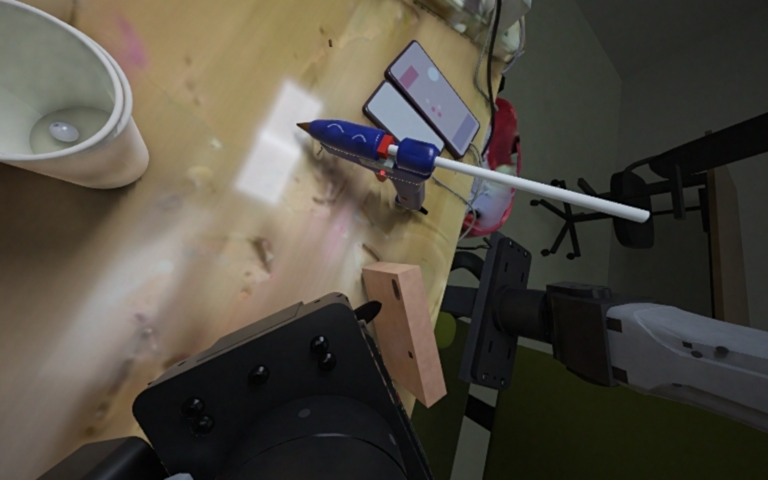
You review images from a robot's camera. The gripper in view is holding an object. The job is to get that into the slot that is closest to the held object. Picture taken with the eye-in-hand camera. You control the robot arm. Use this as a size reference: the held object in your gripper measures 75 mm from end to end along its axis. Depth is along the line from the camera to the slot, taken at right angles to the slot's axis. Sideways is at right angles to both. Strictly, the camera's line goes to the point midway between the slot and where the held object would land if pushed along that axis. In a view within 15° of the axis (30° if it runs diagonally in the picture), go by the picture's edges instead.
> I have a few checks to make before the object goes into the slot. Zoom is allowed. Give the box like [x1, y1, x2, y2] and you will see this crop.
[340, 250, 440, 350]
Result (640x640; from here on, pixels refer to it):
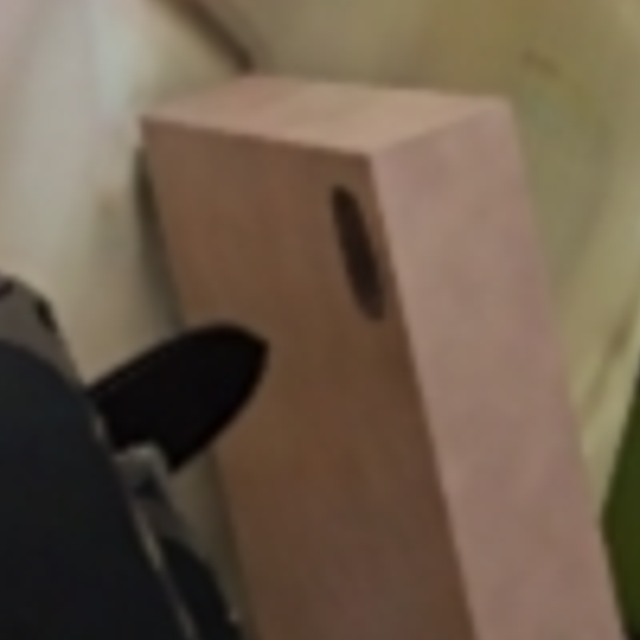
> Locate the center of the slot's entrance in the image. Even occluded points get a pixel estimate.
[357, 253]
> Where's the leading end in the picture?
[258, 342]
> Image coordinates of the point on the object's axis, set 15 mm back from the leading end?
[166, 403]
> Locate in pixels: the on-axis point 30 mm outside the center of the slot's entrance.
[155, 338]
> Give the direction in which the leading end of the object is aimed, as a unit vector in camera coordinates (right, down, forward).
[0.76, -0.37, 0.53]
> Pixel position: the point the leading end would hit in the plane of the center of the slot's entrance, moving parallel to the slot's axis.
[342, 305]
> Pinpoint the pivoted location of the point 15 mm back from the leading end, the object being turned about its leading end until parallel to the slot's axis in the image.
[157, 386]
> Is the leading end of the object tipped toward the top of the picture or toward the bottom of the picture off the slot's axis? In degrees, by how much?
up, 9°
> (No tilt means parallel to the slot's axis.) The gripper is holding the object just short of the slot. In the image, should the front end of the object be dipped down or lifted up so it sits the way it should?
down
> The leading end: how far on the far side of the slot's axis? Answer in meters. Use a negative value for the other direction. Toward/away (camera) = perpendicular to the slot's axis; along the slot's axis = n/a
0.009
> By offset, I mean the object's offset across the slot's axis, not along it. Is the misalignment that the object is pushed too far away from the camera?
Yes
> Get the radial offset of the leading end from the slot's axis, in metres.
0.011 m
